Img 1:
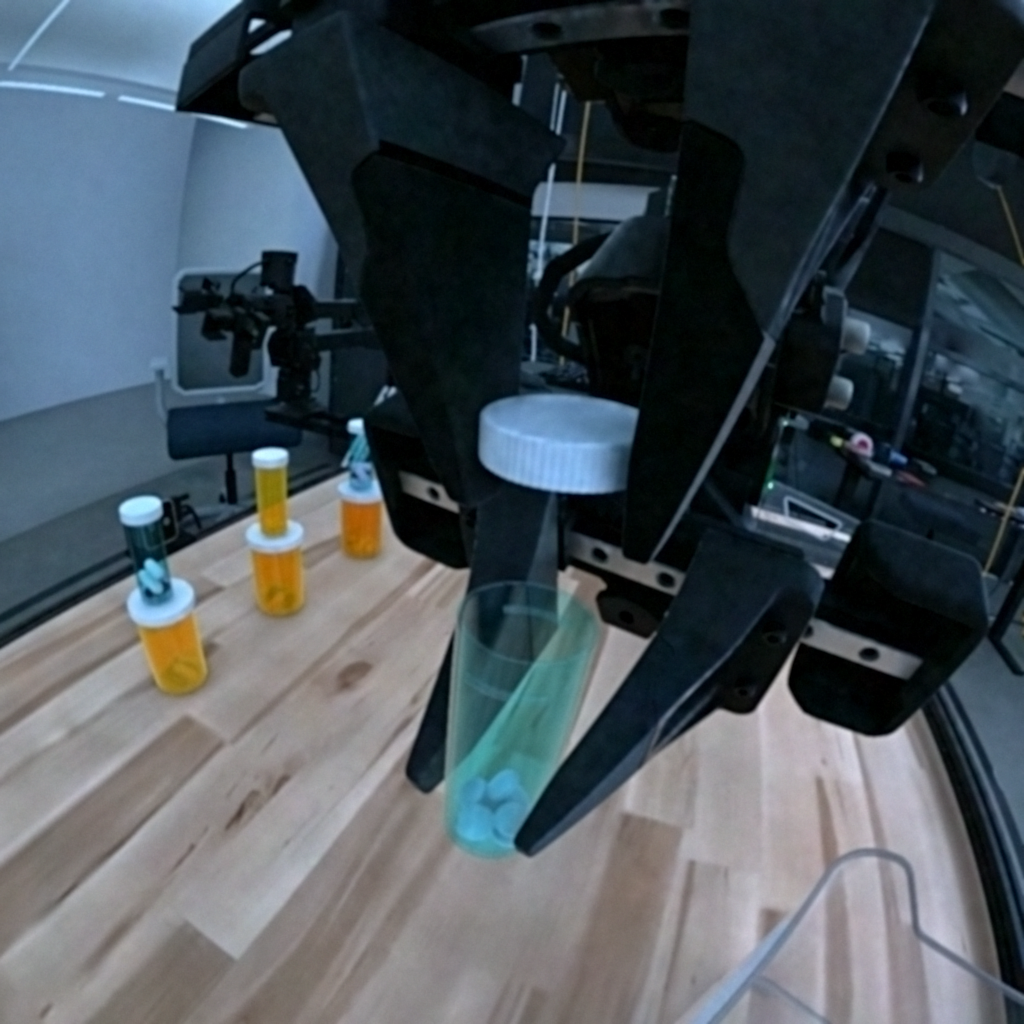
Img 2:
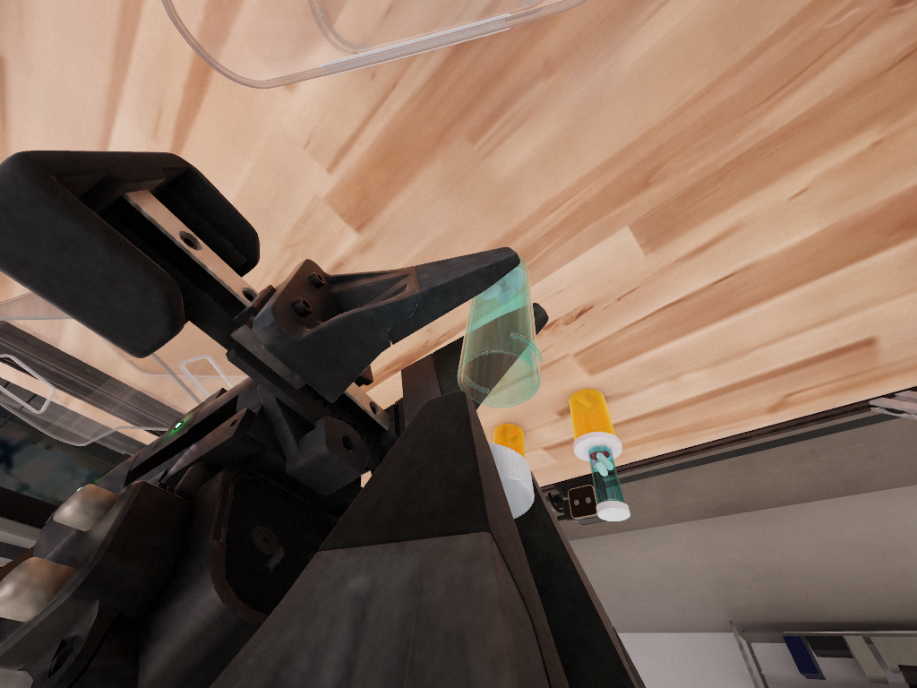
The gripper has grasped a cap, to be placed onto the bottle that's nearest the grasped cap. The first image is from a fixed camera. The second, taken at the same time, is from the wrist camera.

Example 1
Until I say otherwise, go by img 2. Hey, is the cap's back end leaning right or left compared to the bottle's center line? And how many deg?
right, 7 deg

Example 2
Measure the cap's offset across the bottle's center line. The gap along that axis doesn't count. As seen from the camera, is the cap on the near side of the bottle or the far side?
far

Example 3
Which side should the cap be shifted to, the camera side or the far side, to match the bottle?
The camera side, 4.5 mm.

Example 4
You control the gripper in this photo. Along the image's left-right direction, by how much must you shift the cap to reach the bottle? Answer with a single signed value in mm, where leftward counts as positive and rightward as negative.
-4.9 mm

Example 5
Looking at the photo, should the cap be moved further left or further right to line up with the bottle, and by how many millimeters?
Further right, 4.9 mm
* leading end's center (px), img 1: (567, 457)
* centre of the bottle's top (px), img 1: (529, 617)
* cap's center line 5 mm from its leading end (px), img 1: (570, 425)
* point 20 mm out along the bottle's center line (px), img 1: (550, 500)
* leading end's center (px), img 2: (471, 473)
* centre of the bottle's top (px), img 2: (498, 382)
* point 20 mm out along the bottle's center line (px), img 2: (495, 446)
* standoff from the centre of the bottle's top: 24.8 mm
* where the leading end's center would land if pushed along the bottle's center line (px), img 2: (479, 391)
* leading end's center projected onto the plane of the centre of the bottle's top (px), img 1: (540, 597)
